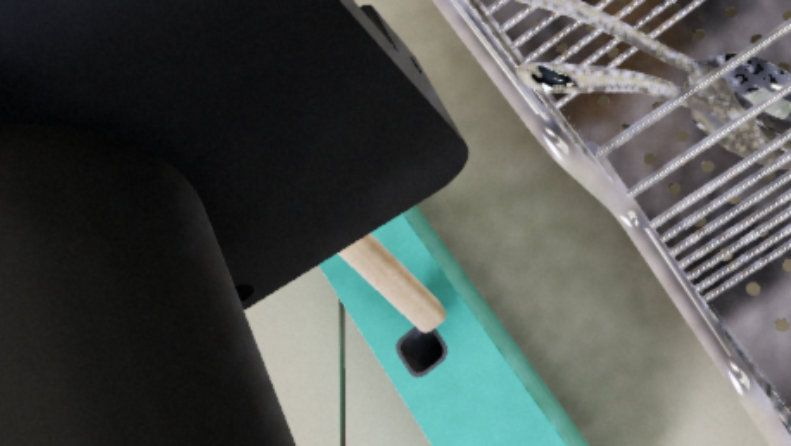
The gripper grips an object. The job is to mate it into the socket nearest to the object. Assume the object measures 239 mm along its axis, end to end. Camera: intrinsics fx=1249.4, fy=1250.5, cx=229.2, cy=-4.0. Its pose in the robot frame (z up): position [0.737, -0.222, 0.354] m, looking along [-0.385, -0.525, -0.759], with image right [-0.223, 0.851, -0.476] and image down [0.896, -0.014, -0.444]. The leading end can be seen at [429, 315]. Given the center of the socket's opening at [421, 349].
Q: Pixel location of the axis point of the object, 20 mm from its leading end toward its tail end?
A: [396, 284]
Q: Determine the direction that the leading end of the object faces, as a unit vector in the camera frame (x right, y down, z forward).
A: [0.52, 0.56, 0.64]
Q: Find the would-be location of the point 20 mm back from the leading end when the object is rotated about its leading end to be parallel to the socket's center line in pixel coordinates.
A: [401, 295]
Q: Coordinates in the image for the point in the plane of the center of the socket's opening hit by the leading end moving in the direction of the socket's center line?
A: [432, 317]
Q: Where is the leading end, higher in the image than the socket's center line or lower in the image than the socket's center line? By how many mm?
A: higher, 8 mm
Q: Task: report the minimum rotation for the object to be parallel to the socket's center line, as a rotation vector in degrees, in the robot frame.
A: [-6, 8, 0]
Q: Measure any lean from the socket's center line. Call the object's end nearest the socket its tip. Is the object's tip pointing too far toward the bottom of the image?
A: Yes
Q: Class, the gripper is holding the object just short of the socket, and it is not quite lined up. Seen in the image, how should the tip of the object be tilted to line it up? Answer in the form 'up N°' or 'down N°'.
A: up 9°
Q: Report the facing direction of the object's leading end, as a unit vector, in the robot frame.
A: [0.14, 0.10, -0.99]
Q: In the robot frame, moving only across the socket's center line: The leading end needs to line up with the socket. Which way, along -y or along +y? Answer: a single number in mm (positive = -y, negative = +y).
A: 2
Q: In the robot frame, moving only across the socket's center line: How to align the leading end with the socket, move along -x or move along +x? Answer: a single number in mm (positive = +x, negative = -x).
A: 9
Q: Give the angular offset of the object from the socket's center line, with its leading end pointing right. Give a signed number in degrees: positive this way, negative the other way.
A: 4
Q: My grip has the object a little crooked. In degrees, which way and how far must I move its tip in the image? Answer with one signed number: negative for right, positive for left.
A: 4°
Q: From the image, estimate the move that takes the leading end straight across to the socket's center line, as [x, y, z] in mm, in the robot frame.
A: [8.7, -1.6, 0.0]
